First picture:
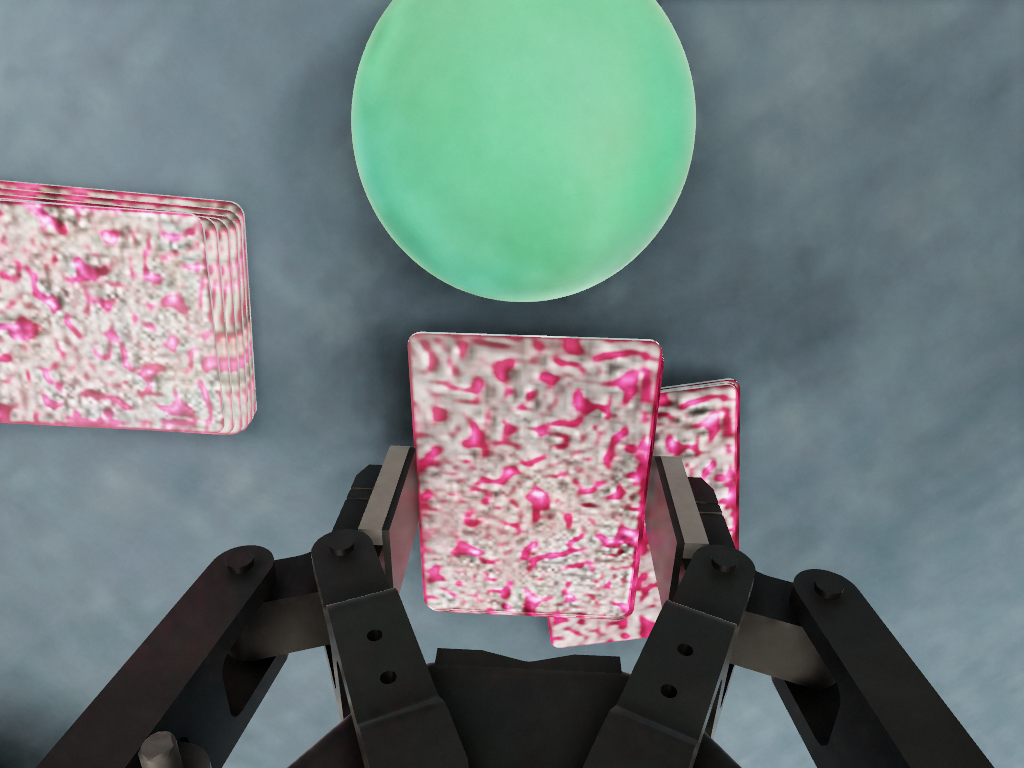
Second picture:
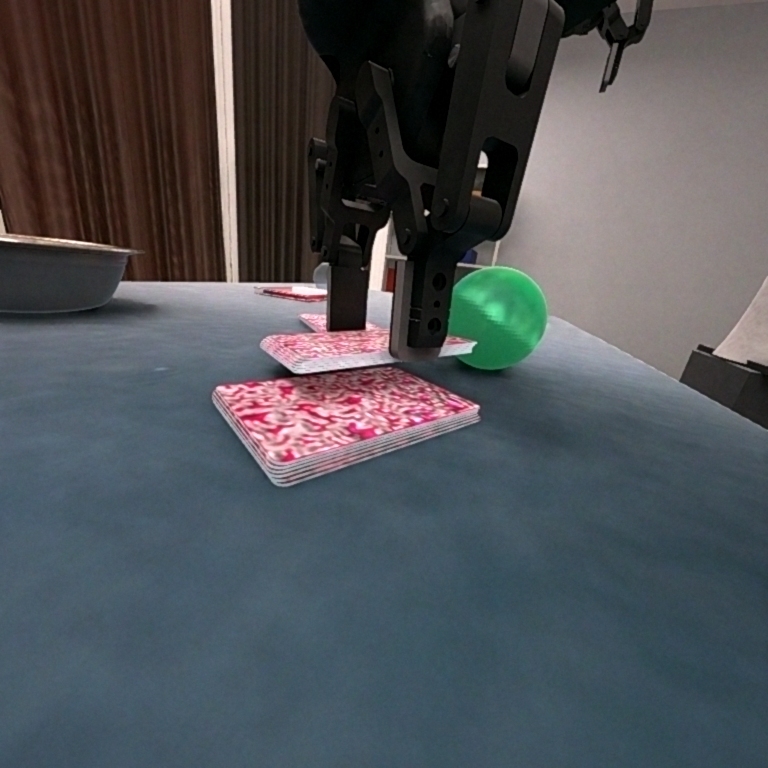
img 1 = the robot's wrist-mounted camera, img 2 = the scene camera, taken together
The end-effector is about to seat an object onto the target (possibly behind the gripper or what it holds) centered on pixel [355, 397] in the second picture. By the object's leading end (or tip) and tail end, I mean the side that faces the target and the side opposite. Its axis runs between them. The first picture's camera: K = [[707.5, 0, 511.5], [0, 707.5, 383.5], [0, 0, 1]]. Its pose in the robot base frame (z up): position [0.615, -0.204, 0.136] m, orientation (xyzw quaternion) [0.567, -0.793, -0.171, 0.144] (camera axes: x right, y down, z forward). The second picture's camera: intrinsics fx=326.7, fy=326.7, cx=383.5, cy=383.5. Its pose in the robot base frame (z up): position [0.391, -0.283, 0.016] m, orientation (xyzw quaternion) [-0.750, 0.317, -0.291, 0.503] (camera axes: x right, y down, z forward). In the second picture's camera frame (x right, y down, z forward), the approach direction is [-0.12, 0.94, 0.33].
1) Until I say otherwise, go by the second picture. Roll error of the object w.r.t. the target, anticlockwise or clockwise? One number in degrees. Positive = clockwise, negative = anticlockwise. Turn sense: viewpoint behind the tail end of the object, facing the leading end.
7
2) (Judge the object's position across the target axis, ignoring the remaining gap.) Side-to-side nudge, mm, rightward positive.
-2.4 mm
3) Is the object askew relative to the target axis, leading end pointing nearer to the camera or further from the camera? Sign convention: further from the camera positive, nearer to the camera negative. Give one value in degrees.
-2
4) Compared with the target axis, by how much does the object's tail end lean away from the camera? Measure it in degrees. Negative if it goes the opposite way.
2
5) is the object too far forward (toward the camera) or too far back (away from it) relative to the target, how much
too far back, 37.1 mm
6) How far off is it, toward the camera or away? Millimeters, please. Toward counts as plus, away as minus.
-37.1 mm
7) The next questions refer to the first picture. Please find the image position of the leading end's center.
x=535, y=493
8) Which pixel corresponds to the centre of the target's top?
x=636, y=529
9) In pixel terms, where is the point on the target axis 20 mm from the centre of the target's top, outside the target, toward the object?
x=651, y=575
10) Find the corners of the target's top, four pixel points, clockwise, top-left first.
x=519, y=409, x=740, y=381, x=735, y=629, x=551, y=650
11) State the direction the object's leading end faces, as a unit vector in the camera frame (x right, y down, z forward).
[0.05, -0.49, 0.87]
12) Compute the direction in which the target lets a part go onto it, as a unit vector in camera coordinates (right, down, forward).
[-0.03, -0.43, 0.90]
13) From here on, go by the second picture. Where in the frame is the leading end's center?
x=365, y=349
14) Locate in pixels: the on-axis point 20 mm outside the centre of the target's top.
x=360, y=347
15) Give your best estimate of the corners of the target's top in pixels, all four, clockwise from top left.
x=211, y=386, x=392, y=365, x=485, y=406, x=273, y=467
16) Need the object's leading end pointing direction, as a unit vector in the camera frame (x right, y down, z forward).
[-0.02, 0.96, 0.29]
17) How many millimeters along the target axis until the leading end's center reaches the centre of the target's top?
10.8 mm
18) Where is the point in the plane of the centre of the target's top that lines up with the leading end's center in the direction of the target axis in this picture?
x=363, y=370
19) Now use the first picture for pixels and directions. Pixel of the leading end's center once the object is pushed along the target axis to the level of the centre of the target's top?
x=532, y=471
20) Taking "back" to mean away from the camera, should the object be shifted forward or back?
back
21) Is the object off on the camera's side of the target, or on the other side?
the camera's side
